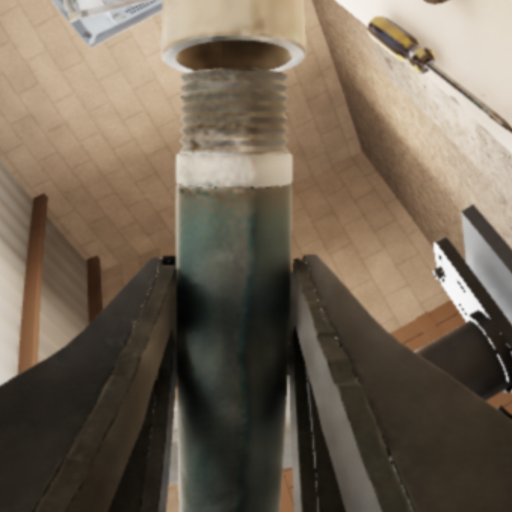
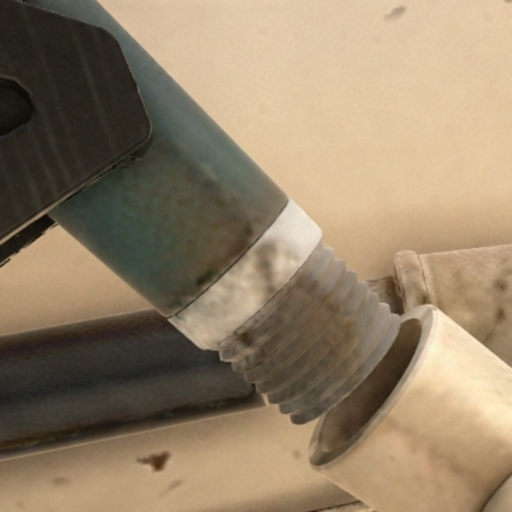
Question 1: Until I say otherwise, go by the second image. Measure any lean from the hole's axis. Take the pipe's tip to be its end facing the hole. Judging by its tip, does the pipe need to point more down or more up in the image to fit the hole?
up
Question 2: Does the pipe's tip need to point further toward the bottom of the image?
No
